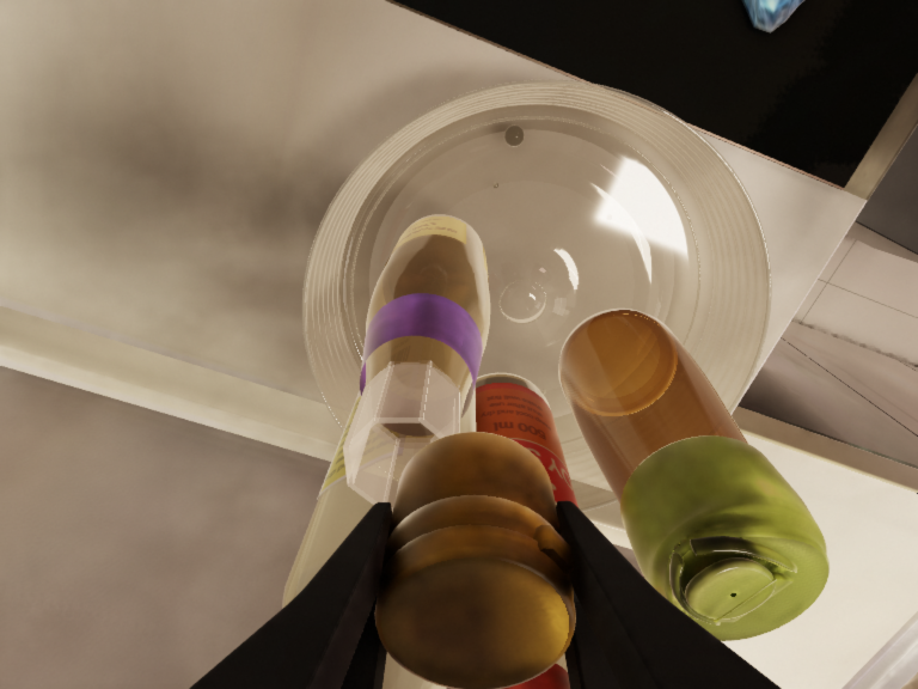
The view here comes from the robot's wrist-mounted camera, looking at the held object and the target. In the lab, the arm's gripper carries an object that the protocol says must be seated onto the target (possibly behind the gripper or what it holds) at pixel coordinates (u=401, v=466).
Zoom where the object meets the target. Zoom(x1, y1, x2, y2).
zoom(200, 199, 690, 689)
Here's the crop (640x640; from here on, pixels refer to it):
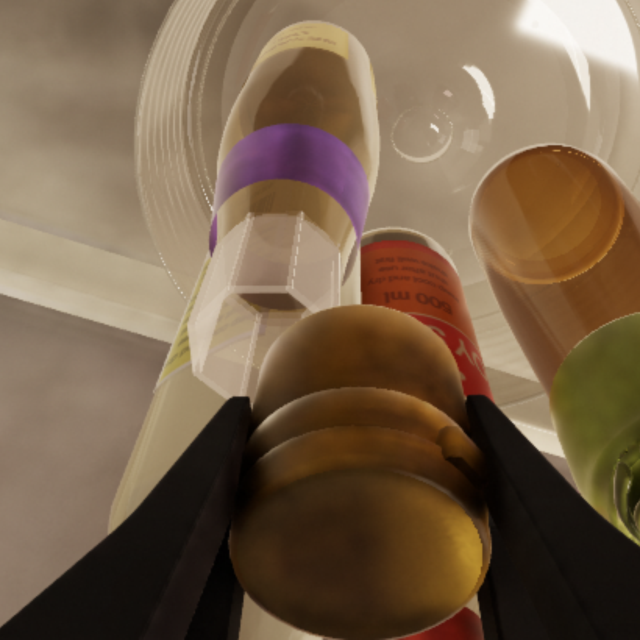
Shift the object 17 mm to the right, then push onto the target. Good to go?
Not yet. That move goes the wrong way. Shift the object 17 mm to the left. Then guide it straight on.
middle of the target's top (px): (263, 349)
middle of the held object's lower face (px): (359, 386)
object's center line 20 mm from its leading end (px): (359, 479)
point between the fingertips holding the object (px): (357, 425)
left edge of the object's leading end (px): (259, 378)
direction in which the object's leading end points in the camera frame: [0.03, -0.41, 0.91]
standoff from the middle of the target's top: 8 mm
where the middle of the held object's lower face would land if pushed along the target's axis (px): (358, 357)
